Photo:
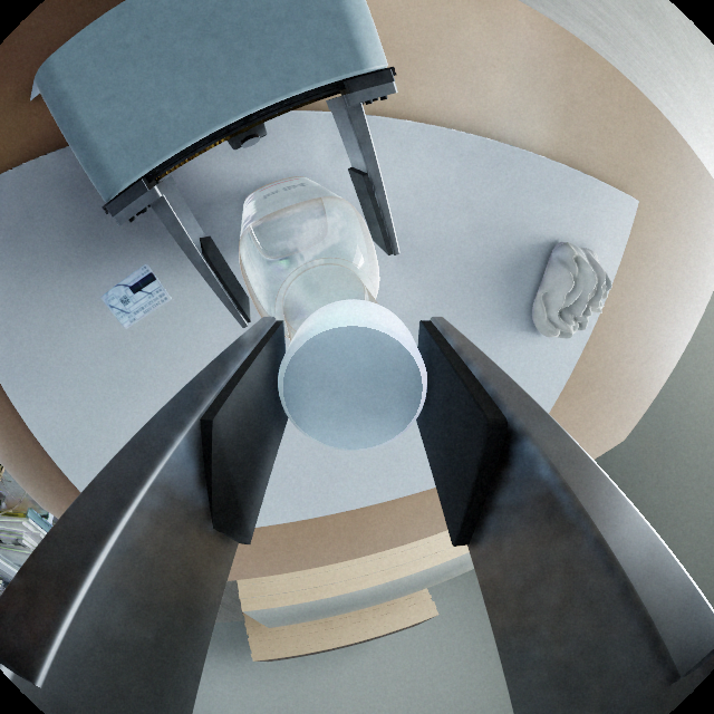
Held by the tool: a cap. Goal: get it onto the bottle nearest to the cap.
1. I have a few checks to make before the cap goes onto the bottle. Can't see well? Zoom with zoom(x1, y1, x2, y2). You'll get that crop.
zoom(250, 220, 490, 460)
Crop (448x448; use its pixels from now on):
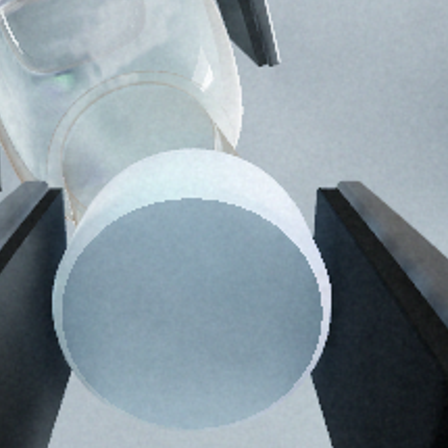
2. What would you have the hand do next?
Tilt the cap's rear end 10° right and 21° to the far side, pivoting on its leading end. Then slide it straight on.
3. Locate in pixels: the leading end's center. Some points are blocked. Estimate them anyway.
(192, 263)
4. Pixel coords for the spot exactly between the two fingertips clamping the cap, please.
(192, 274)
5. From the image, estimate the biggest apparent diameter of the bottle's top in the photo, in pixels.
184 px
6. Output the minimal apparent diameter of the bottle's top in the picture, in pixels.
148 px
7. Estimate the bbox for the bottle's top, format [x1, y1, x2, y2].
[76, 132, 255, 286]
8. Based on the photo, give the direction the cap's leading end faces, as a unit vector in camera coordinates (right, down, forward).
[0.00, -0.38, 0.93]
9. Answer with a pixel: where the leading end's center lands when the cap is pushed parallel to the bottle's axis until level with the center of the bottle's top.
(170, 215)
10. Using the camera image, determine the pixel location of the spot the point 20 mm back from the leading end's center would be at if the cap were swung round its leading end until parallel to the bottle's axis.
(234, 351)
